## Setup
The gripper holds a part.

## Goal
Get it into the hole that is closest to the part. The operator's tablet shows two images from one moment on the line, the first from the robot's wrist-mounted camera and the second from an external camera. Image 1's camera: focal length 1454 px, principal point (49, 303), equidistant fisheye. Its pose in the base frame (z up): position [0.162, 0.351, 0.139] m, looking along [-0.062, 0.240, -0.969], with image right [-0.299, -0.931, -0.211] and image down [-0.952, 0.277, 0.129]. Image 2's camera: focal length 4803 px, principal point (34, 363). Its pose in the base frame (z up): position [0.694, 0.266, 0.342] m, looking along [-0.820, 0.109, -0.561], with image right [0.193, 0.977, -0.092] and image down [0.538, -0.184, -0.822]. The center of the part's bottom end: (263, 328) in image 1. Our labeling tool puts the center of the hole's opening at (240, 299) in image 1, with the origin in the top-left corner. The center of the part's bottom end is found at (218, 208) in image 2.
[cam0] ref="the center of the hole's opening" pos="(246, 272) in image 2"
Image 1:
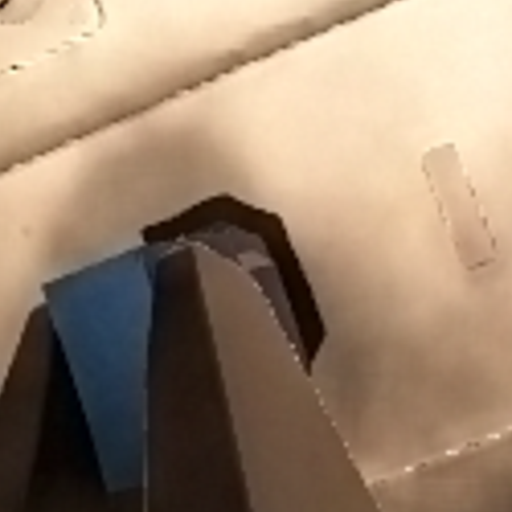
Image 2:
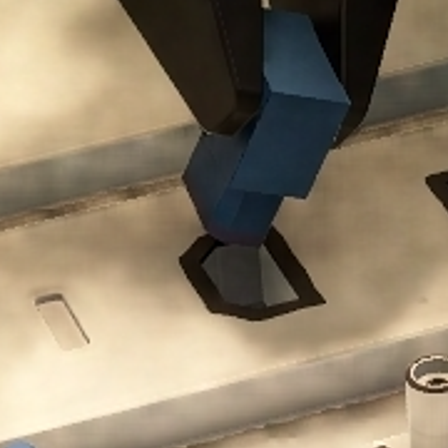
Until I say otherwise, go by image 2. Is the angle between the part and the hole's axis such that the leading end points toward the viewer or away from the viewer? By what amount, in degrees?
away, 1°
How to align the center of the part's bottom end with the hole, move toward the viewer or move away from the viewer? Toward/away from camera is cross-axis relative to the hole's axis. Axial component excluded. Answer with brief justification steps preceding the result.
Leading end at (218, 208), hole at (246, 272)
Gap along the axis ≈ 9.6 mm
Pushed straight in, it lands at (223, 266)
Its miss has a component of 8.6 px away from the viewer
Scale that way ≈ 3.94 px/mm
Offset = 8.6 / 3.94 = 2.2 mm
Final answer: toward
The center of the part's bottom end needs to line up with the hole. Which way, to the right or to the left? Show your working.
Leading end at (218, 208), hole at (246, 272)
Gap along the axis ≈ 9.6 mm
Pushed straight in, it lands at (223, 266)
Its miss has a component of 21.8 px to the left
Scale that way ≈ 7.19 px/mm
Offset = 21.8 / 7.19 = 3.0 mm
Final answer: right
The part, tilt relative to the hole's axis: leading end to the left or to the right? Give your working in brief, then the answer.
Leading end at (218, 208)
20 mm back along its center line: (271, 92)
If it were straight, that would be at (208, 84)
The difference has a component of 62.3 px to the right
At about 7.36 px/mm, that's 62.3 / 7.36 = 8.5 mm
Its rear end leans asin(8.5 / 20) = 25° that way, so its leading end points to the left
Final answer: left
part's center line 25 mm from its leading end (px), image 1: (133, 369)
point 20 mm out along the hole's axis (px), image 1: (224, 325)
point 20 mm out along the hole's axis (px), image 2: (236, 150)
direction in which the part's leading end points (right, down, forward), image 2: [-0.34, 0.77, 0.54]
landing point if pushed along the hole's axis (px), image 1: (269, 316)
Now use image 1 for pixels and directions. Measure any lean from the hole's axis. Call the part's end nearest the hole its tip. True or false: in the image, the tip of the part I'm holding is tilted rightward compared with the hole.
True
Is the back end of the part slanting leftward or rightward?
It slants leftward.
